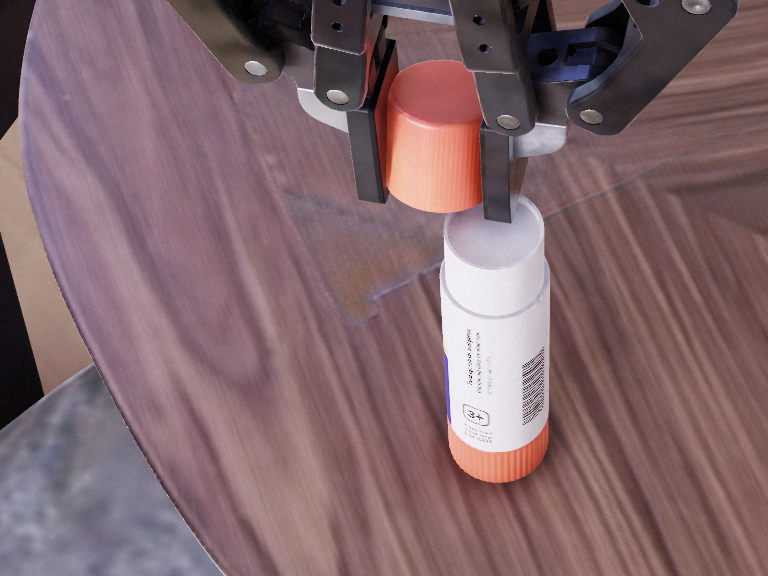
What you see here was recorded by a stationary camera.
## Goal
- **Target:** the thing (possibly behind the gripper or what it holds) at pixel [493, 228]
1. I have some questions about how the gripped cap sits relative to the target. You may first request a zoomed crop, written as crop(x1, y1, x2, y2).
crop(230, 0, 590, 360)
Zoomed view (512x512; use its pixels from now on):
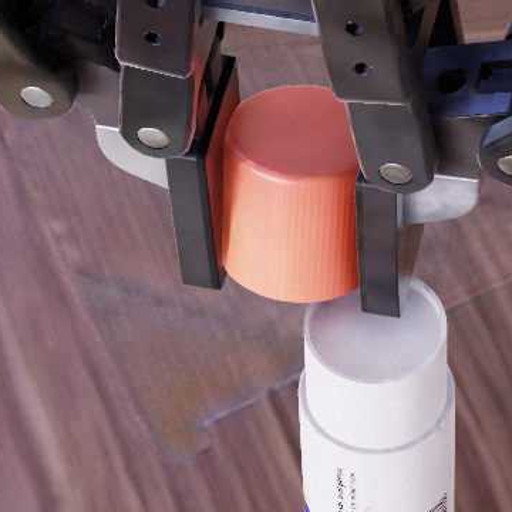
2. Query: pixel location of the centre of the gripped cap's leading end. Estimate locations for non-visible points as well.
(299, 252)
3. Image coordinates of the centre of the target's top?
(375, 325)
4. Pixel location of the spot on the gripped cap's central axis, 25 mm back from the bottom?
(305, 132)
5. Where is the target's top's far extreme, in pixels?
(372, 267)
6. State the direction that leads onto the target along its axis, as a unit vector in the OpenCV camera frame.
[0.05, 0.56, 0.83]
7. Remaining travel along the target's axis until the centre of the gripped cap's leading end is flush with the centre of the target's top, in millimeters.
3.8 mm
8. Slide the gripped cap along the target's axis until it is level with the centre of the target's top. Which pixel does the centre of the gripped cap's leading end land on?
(300, 266)
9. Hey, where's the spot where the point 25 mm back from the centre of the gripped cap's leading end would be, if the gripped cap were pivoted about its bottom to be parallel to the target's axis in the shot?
(294, 159)
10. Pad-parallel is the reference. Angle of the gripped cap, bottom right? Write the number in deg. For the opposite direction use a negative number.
-1.1
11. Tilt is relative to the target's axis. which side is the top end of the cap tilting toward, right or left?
right
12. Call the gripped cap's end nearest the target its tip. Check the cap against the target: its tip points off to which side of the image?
Left
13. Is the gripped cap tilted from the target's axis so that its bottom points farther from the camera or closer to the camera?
closer
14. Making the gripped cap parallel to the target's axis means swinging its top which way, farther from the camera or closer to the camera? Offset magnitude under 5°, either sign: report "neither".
closer
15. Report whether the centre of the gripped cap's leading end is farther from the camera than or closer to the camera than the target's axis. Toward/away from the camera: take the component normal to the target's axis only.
farther
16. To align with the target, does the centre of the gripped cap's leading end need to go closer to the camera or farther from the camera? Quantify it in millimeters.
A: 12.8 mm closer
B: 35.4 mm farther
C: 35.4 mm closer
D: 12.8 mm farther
A
